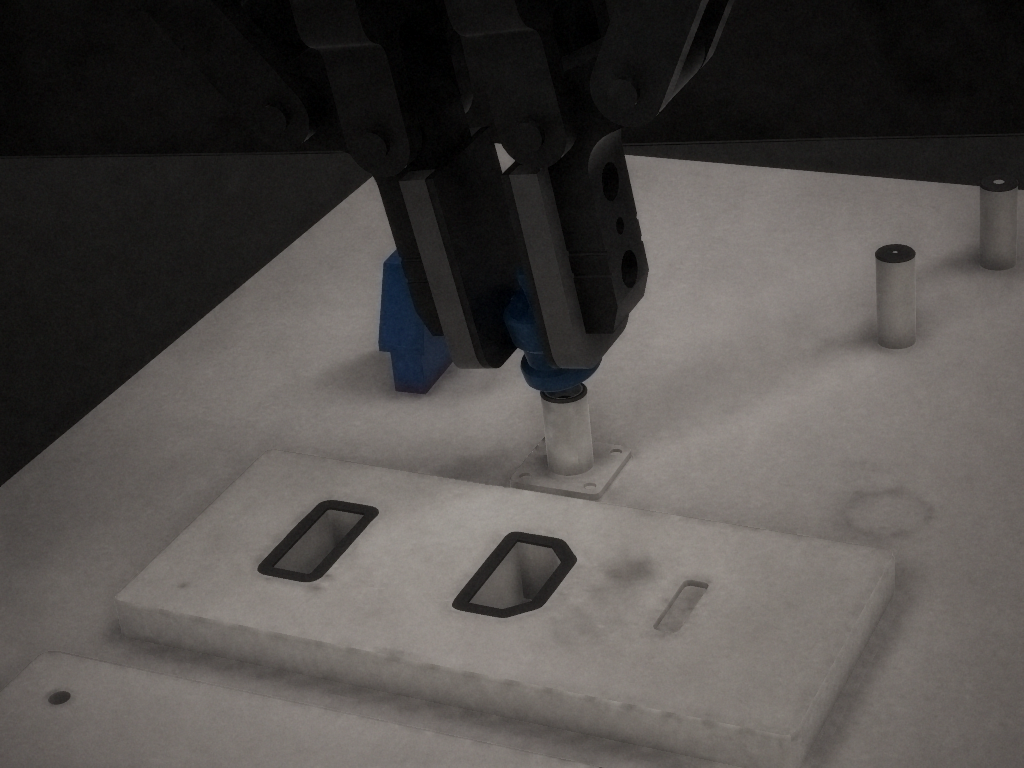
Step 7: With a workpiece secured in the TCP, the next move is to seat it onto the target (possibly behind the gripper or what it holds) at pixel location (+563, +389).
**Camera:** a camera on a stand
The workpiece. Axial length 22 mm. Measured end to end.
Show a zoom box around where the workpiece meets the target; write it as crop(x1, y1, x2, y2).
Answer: crop(500, 310, 610, 420)
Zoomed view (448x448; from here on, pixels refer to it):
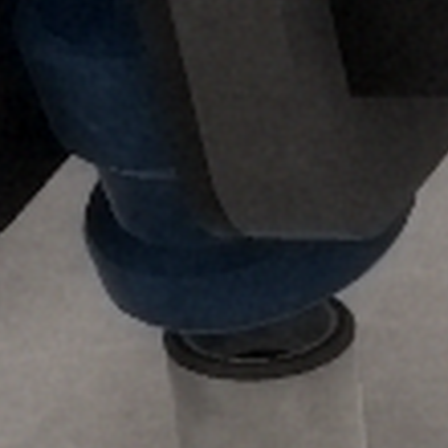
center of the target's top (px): (257, 323)
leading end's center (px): (262, 234)
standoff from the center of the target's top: 0.31 cm
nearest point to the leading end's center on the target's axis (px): (251, 261)
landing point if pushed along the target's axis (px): (268, 296)
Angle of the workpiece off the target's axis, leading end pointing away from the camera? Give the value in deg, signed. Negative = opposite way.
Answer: 9
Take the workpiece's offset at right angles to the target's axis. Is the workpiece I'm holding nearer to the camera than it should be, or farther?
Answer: It's farther than it should be.
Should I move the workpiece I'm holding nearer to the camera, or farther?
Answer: I should move it nearer.
